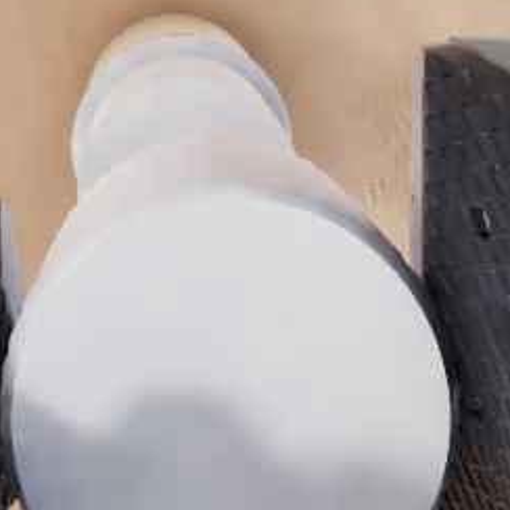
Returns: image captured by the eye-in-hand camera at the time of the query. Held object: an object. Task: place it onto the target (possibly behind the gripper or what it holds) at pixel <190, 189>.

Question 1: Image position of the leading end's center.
[215, 307]
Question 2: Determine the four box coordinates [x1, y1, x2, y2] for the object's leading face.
[41, 133, 388, 483]
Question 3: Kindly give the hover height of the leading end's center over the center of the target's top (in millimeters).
32.8 mm
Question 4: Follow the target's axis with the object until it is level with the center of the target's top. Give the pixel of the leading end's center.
[196, 209]
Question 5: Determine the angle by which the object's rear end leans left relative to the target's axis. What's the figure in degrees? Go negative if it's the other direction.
1
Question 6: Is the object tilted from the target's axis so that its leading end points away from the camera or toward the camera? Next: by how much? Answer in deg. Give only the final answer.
Away, 4°
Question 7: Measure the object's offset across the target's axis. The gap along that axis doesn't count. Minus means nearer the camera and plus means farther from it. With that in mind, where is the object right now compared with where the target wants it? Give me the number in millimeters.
+2.9 mm
